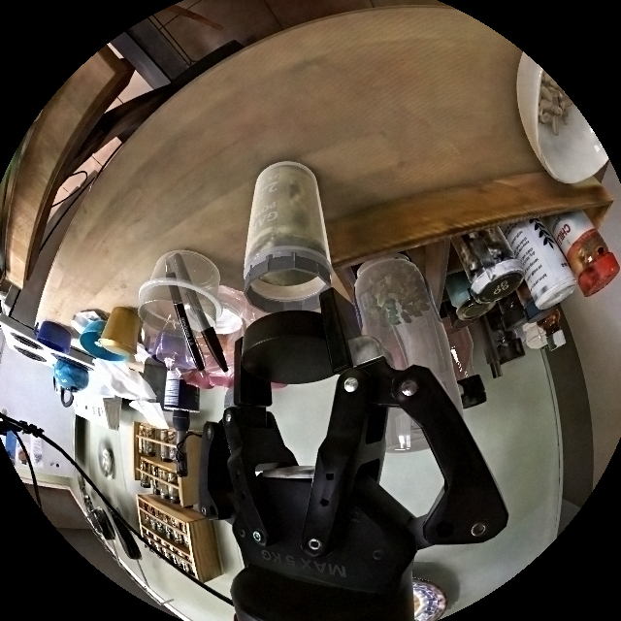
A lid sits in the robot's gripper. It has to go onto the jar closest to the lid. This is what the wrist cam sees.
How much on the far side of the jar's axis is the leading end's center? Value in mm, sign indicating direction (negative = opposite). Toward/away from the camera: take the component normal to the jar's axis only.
7.2

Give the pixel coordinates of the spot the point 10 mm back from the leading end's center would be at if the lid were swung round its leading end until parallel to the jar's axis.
(295, 360)

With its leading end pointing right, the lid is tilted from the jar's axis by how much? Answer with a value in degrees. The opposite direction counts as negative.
1.2

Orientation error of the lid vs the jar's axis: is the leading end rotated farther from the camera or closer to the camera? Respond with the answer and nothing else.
Farther

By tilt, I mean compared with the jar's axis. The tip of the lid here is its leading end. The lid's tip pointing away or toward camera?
away

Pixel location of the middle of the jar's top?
(288, 295)

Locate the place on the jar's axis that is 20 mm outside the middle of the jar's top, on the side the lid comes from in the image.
(289, 330)

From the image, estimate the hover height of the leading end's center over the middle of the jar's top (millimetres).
23.0 mm

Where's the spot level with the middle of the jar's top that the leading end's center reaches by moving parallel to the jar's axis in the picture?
(293, 302)

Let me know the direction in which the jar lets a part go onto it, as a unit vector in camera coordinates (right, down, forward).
[-0.08, -0.88, 0.47]

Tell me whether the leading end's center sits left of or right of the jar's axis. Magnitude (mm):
Right, 2.4 mm

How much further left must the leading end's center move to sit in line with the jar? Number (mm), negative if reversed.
2.4
